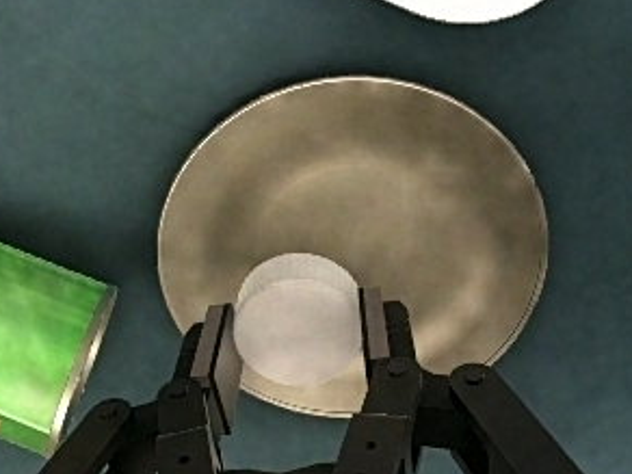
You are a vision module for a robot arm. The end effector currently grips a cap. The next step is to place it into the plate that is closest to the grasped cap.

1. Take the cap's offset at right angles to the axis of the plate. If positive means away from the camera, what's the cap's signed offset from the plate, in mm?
+3 mm
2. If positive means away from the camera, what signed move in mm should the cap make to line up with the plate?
-3 mm
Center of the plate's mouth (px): (354, 272)
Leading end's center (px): (300, 307)
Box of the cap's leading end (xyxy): [238, 252, 362, 356]
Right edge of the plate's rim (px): (540, 270)
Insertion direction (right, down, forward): [0.10, -0.52, 0.85]
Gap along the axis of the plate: 16 mm
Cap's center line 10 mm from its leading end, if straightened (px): (299, 325)
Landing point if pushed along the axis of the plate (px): (301, 281)
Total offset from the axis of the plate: 18 mm
